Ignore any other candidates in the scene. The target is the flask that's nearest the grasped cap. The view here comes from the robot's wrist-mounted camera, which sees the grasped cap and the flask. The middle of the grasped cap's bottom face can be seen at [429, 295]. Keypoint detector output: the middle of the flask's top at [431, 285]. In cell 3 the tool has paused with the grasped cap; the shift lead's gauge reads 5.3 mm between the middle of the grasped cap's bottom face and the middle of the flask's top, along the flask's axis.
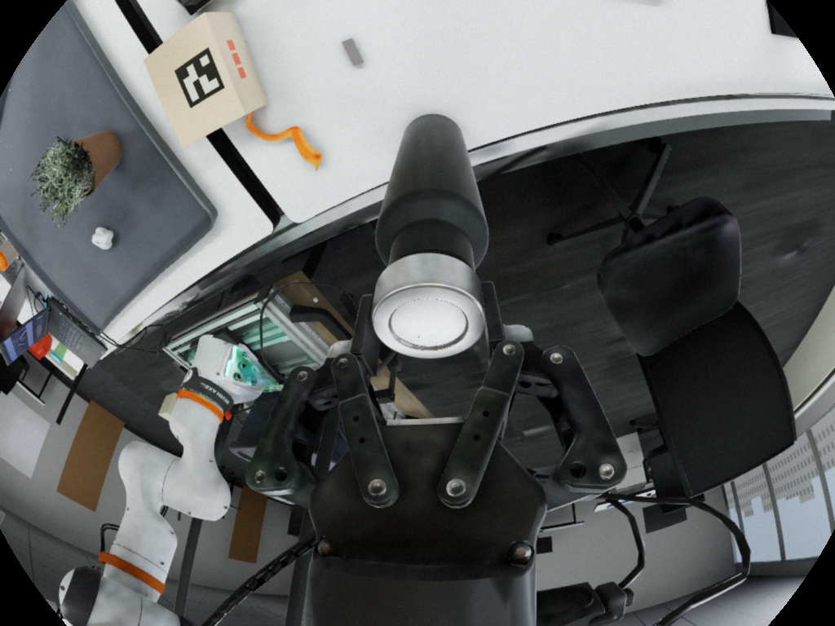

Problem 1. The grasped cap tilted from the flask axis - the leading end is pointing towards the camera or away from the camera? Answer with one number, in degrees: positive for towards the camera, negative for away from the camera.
+0.7
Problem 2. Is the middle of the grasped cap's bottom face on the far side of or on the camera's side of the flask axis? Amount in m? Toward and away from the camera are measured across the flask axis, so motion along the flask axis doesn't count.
Far side, 0.0024 m
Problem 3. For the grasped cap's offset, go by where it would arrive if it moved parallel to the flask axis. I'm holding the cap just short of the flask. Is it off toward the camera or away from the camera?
It's off away from the camera.
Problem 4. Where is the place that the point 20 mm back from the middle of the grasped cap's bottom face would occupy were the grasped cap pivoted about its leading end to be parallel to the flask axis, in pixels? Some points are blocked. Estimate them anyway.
[428, 323]
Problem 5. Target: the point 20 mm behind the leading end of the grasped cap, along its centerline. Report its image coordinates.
[428, 324]
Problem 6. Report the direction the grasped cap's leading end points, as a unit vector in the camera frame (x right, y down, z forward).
[0.03, -0.74, 0.67]
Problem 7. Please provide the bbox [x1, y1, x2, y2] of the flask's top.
[385, 248, 476, 316]
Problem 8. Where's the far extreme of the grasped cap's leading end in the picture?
[428, 329]
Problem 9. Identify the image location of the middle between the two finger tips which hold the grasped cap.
[429, 296]
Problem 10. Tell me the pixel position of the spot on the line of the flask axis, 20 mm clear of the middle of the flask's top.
[430, 312]
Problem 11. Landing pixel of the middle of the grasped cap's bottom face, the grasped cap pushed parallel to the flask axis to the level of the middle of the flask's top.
[429, 288]
